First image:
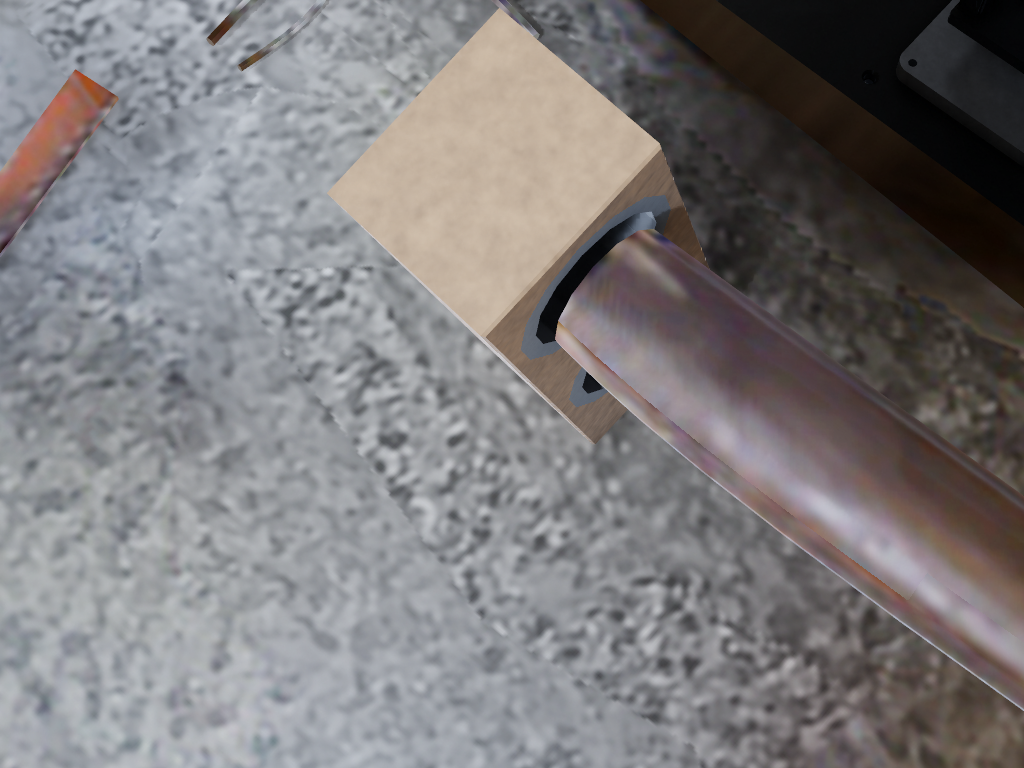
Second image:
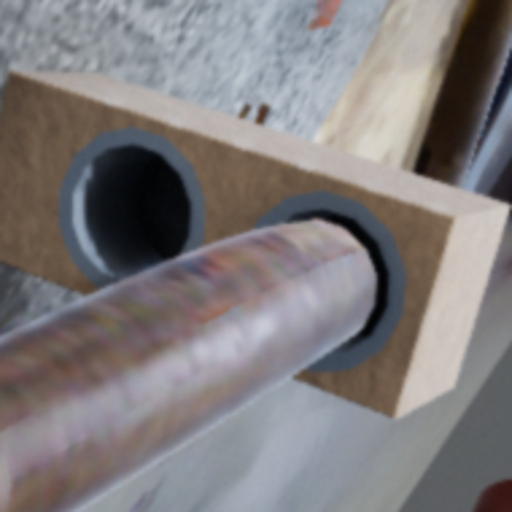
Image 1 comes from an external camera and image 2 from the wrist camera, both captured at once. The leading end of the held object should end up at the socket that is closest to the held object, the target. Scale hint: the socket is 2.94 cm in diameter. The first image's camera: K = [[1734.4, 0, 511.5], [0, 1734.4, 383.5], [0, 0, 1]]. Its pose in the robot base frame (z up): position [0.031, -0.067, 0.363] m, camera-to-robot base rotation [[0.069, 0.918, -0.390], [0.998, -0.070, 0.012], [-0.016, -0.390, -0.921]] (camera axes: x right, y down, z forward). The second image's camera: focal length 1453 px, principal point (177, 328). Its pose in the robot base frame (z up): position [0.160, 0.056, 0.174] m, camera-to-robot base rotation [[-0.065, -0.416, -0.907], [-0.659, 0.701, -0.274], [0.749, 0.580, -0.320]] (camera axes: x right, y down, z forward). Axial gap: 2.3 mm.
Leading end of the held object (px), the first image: (605, 287)
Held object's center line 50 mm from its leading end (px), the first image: (837, 468)
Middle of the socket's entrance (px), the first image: (596, 278)
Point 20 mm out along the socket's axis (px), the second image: (277, 294)

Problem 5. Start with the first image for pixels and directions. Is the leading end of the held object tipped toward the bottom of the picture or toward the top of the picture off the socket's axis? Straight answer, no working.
Down

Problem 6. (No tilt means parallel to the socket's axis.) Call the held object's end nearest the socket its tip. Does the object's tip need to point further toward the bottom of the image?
No

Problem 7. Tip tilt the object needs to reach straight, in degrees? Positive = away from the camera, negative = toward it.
-2.1°

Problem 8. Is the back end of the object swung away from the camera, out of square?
No
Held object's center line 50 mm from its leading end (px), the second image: (204, 336)
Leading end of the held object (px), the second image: (316, 283)
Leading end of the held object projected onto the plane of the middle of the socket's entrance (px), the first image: (596, 279)
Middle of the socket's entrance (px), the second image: (319, 282)
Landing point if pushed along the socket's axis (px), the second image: (320, 282)

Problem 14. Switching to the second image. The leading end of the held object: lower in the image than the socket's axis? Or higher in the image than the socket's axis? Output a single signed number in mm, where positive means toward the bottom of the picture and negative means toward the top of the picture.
0

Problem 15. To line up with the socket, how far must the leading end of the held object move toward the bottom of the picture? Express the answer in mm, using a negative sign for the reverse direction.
0
